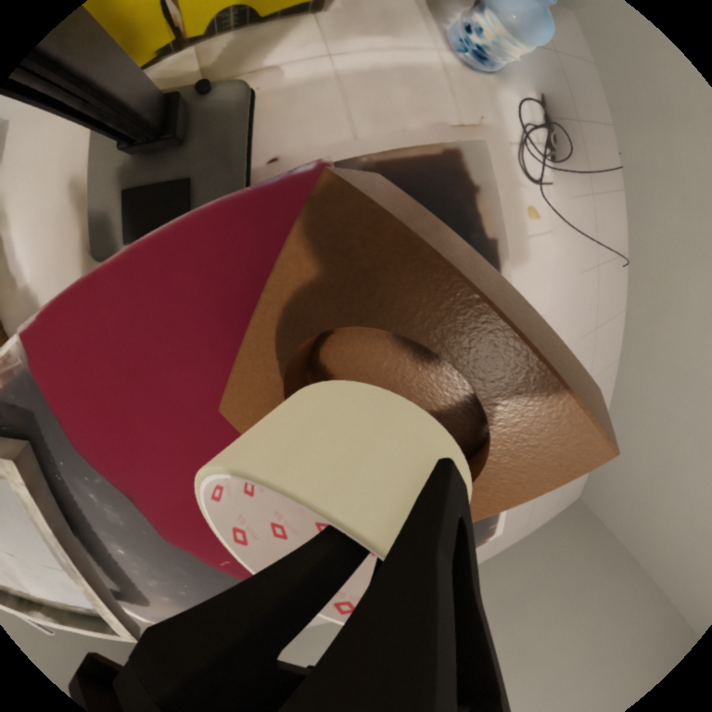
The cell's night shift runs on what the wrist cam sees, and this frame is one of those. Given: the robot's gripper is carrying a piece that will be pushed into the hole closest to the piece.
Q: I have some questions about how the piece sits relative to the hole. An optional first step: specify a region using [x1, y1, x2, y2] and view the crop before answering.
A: [180, 220, 590, 630]
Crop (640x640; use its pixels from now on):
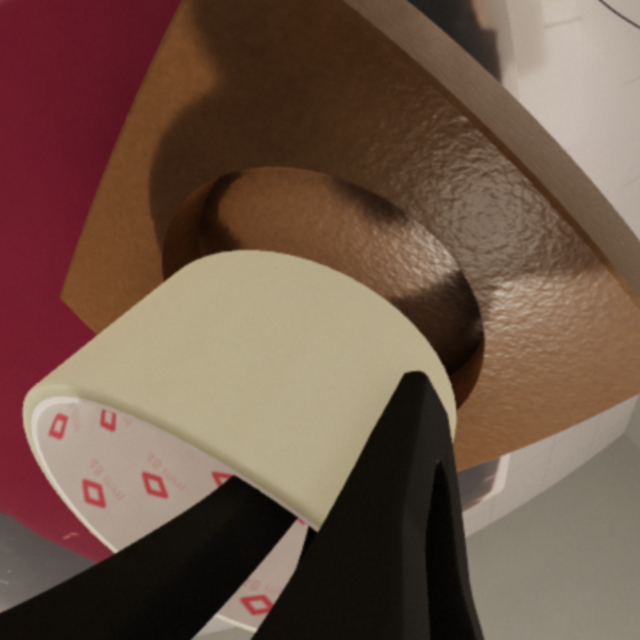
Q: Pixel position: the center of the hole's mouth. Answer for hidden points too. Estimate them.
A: (305, 330)
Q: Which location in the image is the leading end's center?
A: (287, 399)
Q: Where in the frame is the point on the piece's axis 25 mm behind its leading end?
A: (240, 470)
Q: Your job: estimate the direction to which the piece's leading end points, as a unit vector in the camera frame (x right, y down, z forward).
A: [0.42, -0.36, 0.83]
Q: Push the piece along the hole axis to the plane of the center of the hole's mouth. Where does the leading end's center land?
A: (307, 365)
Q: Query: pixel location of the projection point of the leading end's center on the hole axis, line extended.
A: (283, 365)
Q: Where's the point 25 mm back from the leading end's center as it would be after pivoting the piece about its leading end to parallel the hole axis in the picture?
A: (239, 475)
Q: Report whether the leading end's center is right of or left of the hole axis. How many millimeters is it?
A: right, 5.1 mm
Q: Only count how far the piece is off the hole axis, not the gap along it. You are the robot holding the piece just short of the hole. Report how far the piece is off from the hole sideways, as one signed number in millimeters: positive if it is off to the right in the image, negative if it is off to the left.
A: +5.1 mm
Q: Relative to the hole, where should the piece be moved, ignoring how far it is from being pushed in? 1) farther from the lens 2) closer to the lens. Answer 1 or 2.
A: 2
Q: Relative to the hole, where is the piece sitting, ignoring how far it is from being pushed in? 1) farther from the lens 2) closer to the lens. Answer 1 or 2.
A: 1
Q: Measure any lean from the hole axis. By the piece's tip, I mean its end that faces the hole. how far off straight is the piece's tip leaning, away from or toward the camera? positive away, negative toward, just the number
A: +6°
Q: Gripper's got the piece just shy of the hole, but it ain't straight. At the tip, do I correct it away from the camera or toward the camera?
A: Toward
